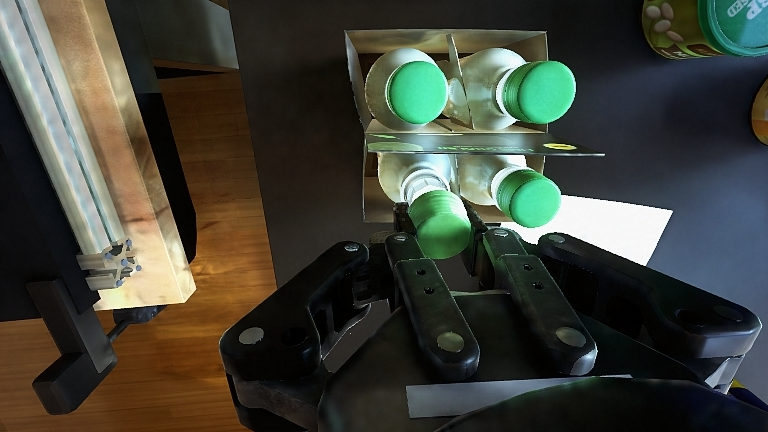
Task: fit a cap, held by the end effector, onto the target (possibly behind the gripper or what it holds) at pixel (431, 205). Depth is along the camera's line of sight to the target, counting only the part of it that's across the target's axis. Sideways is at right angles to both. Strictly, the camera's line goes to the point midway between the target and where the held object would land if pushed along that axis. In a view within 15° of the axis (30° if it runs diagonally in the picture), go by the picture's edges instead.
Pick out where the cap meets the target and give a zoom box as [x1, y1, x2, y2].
[370, 150, 480, 260]
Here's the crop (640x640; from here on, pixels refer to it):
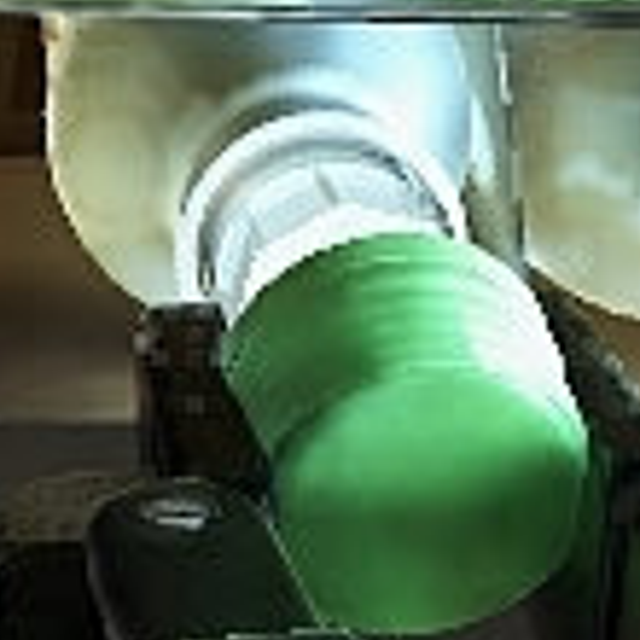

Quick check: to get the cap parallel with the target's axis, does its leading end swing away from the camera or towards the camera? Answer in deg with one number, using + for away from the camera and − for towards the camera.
14

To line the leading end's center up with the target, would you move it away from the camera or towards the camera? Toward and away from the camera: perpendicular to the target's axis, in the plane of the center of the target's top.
Towards
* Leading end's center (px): x=381, y=372
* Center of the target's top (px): x=356, y=324
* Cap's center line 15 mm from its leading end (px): x=417, y=493
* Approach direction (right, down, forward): [-0.03, -0.35, 0.94]
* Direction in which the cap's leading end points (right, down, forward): [-0.05, -0.59, 0.81]
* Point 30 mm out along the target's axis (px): x=426, y=467
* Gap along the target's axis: 7.8 mm
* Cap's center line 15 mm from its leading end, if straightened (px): x=417, y=444
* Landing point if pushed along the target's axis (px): x=365, y=339
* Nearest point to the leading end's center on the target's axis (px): x=371, y=356
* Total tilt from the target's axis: 16°
